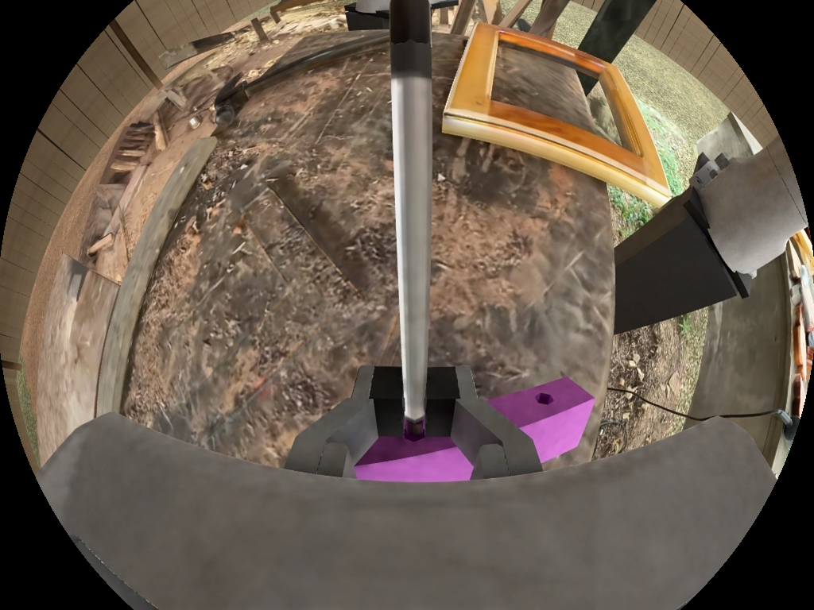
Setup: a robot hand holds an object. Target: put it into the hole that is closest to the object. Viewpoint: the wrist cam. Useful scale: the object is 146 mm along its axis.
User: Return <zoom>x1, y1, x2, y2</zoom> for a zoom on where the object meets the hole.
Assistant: <zoom>360, 360, 480, 480</zoom>
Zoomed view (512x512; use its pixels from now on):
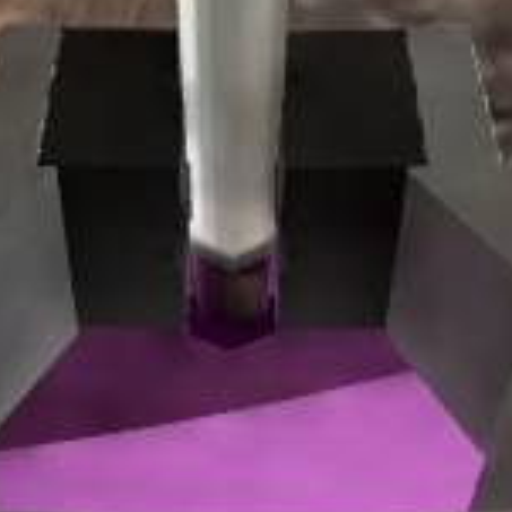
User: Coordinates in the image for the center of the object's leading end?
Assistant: [233, 302]
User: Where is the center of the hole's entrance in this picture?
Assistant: [230, 313]
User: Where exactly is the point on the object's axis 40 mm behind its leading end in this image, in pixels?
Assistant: [233, 28]
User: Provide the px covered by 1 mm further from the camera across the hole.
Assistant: 7.0
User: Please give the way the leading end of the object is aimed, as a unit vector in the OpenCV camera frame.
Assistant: [0.02, 0.81, 0.58]
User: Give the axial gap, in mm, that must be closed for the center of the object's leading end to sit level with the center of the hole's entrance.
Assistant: 1.4 mm
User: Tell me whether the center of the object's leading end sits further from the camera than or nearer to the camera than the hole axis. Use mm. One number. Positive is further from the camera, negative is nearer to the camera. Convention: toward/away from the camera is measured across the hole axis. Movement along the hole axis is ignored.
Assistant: +0.2
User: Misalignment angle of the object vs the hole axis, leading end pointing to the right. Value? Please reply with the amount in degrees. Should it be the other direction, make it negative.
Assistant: -1
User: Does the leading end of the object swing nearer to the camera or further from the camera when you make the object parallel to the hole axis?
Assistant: nearer
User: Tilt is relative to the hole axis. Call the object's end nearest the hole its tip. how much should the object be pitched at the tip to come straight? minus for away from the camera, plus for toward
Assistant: +17°
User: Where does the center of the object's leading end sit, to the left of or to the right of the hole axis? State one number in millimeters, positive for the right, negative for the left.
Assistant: +0.3
